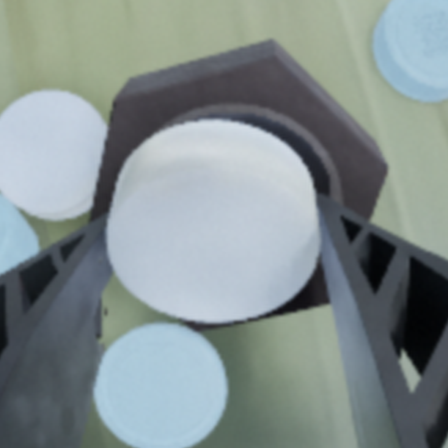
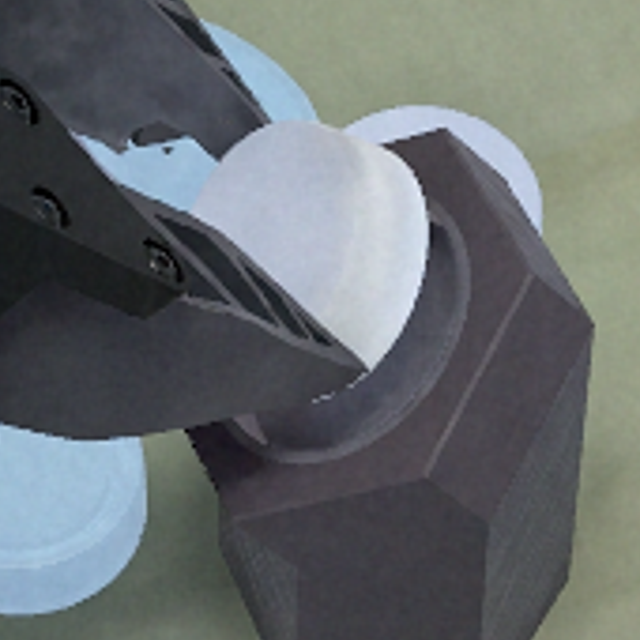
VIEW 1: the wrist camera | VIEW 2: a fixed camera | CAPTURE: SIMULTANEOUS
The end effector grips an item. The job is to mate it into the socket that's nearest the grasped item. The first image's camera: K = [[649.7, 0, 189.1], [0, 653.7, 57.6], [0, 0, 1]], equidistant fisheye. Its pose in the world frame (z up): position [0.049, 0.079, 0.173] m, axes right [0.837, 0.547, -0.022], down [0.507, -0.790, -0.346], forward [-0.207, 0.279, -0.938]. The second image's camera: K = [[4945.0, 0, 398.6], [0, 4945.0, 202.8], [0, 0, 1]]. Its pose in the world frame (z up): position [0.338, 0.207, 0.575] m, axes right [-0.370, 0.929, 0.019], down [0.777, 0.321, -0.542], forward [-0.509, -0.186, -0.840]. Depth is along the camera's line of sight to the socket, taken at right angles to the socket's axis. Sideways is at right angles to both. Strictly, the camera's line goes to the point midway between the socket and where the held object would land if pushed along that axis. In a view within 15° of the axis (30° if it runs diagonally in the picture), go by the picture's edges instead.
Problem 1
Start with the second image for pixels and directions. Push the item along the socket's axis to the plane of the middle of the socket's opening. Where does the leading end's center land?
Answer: (357, 290)
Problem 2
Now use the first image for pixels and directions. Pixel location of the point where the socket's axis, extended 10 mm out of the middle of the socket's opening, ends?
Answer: (229, 237)
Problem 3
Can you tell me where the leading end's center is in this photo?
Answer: (214, 203)
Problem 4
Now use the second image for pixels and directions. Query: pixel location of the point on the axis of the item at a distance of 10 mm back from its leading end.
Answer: (274, 249)
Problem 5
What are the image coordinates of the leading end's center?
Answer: (334, 273)
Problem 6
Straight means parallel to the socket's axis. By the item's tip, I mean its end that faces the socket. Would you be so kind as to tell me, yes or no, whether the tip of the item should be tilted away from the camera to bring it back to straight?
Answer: Yes
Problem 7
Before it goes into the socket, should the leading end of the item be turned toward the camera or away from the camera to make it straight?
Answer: away
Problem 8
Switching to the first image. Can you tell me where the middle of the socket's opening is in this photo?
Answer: (232, 209)
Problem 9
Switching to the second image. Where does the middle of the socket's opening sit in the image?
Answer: (336, 320)
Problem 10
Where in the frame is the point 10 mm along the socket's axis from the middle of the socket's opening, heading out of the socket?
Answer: (292, 285)
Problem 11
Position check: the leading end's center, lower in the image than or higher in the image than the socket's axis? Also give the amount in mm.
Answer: Higher, 4 mm
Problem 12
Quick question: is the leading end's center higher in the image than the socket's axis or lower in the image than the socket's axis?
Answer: Higher
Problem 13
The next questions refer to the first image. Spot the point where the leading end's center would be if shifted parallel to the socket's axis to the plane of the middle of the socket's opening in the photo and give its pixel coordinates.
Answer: (216, 190)
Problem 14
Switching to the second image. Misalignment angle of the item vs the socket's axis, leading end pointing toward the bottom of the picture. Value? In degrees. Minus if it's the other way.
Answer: -13
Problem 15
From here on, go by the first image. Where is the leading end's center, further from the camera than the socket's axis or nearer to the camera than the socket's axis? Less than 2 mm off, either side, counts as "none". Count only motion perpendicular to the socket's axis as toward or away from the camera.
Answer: Nearer
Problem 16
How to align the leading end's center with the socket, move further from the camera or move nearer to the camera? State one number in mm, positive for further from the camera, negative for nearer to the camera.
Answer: +3
